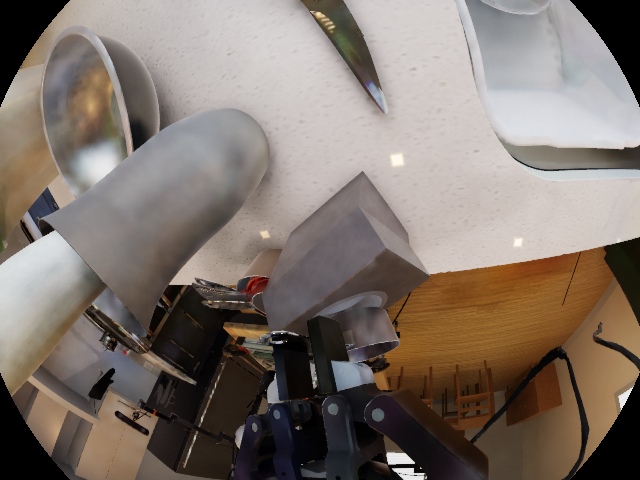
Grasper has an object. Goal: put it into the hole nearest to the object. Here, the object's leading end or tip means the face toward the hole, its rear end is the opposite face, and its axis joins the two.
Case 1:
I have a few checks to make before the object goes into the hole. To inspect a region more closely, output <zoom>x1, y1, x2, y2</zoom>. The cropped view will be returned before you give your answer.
<zoom>270, 230, 400, 360</zoom>
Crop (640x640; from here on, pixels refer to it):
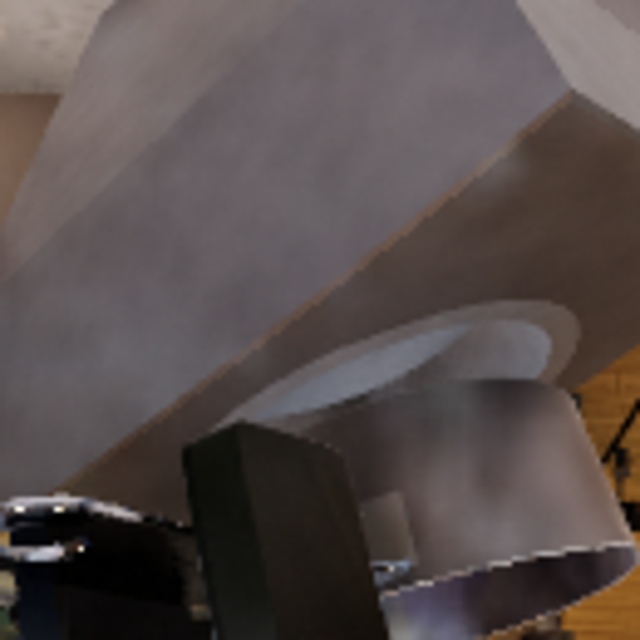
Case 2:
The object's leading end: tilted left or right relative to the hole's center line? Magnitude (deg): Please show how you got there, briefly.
Leading end at (413, 448)
20 mm back along its center line: (444, 568)
If it were straight, that would be at (463, 562)
The difference has a component of 20.5 px left
At about 6.81 px/mm, that's 20.5 / 6.81 = 3.0 mm
Its rear end leans asin(3.0 / 20) = 9° that way, so its leading end points right
Answer: Right, 9°
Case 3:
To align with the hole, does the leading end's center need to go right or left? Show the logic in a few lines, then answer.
Leading end at (413, 448), hole at (386, 420)
Gap along the axis ≈ 5.0 mm
Pushed straight in, it lands at (401, 420)
Its miss has a component of 13.8 px right
Scale that way ≈ 6.48 px/mm
Offset = 13.8 / 6.48 = 2.1 mm
Answer: Left
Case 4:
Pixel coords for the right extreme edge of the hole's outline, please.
(550, 345)
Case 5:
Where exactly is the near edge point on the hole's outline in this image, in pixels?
(357, 357)
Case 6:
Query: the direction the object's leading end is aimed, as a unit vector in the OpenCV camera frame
[-0.17, -0.75, 0.64]
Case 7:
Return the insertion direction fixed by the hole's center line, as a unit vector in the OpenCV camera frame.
[-0.32, -0.71, 0.63]
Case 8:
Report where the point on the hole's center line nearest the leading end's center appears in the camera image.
(398, 448)
